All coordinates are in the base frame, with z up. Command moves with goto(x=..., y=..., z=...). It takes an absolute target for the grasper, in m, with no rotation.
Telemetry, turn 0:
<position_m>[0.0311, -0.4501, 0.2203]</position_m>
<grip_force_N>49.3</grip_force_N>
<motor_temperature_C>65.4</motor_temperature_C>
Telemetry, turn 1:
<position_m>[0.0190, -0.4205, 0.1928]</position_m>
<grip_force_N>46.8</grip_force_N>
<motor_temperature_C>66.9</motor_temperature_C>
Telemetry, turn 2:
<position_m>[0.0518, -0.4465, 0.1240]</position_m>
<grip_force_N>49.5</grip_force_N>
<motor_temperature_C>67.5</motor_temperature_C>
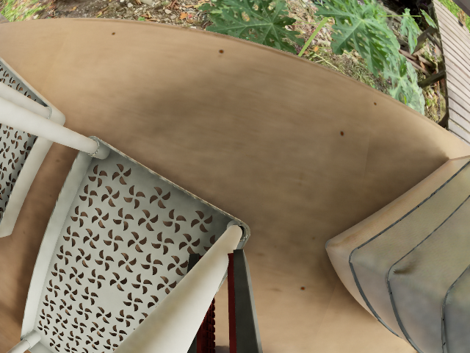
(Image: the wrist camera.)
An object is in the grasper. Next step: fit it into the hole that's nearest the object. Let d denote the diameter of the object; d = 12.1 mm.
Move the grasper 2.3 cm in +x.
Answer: goto(x=0.0748, y=-0.4465, z=0.1240)
